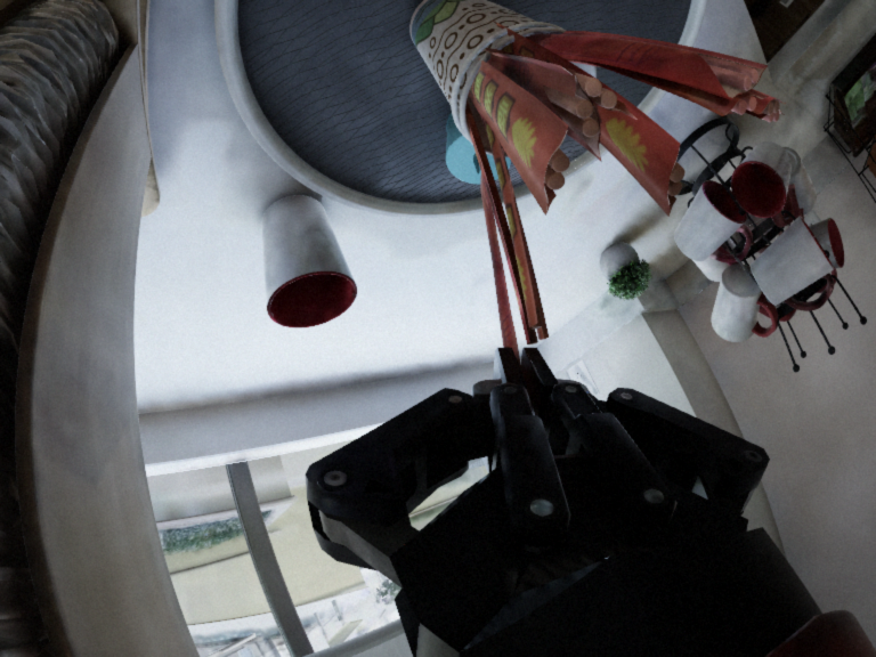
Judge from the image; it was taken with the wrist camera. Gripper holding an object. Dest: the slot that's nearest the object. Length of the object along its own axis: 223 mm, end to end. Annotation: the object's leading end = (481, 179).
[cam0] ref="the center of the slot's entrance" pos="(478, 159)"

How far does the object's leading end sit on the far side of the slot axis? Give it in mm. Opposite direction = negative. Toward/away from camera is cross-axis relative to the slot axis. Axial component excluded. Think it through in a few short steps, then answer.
Leading end at (481, 179), slot at (478, 159)
Gap along the axis ≈ 7.2 mm
Pushed straight in, it lands at (480, 174)
Its miss has a component of 14.6 px farther from the camera
Scale that way ≈ 0.94 px/mm
Offset = 14.6 / 0.94 = 15.5 mm
Answer: +15.5
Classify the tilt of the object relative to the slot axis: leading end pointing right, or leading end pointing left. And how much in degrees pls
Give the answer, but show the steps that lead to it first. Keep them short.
Leading end at (481, 179)
50 mm back along its center line: (486, 208)
If it were straight, that would be at (482, 220)
The difference has a component of 4.4 px right
At about 1.35 px/mm, that's 4.4 / 1.35 = 3.3 mm
Its rear end leans asin(3.3 / 50) = 4° that way, so its leading end points left
Answer: 4° left
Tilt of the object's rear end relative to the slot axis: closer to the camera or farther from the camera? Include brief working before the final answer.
Leading end at (481, 179)
50 mm back along its center line: (486, 208)
If it were straight, that would be at (482, 220)
The difference has a component of 11.0 px closer to the camera
At about 0.97 px/mm, that's 11.0 / 0.97 = 11.3 mm
Its rear end leans asin(11.3 / 50) = 13° that way, so its leading end points farther from the camera
Answer: closer
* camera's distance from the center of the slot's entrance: 33.0 cm
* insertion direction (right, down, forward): [0.05, -0.87, 0.49]
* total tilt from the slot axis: 14°
